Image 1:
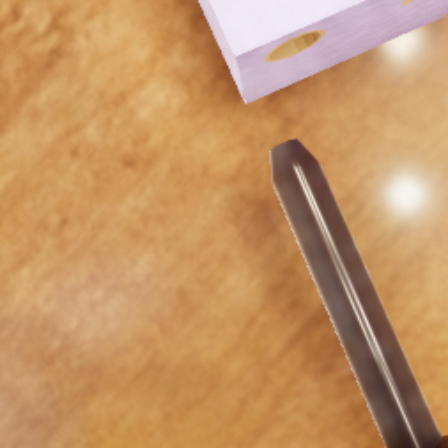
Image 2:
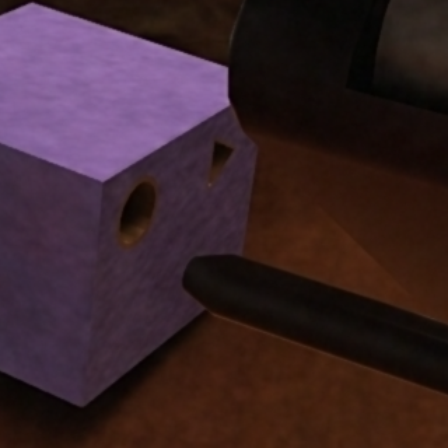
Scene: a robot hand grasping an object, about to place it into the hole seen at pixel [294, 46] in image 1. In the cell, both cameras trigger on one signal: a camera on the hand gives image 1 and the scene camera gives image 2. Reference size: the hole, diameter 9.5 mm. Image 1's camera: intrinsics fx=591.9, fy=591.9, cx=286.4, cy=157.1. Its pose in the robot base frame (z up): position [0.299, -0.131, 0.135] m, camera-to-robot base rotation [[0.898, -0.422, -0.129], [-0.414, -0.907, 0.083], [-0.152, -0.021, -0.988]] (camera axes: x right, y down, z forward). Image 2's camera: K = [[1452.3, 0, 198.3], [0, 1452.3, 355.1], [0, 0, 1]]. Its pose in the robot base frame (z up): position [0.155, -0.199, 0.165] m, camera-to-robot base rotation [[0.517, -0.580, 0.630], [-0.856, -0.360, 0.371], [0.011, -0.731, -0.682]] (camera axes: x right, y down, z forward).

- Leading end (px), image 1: (283, 145)
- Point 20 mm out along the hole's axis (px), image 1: (344, 152)
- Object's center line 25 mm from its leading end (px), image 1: (344, 284)
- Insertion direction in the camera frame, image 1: [-0.41, -0.91, 0.08]
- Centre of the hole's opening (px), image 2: (137, 212)
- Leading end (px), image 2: (192, 274)
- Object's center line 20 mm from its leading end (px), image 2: (321, 317)
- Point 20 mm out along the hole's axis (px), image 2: (257, 258)
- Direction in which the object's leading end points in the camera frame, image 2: [-0.85, -0.31, 0.42]
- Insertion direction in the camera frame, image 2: [-0.86, -0.36, 0.37]
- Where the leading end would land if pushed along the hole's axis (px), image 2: (104, 239)
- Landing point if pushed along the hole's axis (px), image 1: (248, 67)
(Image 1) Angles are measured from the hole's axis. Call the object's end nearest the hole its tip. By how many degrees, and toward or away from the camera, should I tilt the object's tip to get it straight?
4 degrees, toward the camera.
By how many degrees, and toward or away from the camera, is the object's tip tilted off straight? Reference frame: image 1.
4 degrees, away from the camera.
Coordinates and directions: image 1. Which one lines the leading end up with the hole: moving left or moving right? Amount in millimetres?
8.8 mm right
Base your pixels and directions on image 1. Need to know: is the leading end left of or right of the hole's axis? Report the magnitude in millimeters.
8.8 mm left
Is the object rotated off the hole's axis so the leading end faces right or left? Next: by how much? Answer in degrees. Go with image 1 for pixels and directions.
1 degree right
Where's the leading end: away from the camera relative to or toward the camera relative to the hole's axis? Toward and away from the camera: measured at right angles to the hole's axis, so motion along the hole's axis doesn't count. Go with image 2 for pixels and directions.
Toward
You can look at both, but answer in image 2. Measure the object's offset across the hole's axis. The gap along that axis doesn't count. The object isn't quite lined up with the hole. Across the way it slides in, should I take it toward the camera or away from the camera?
away
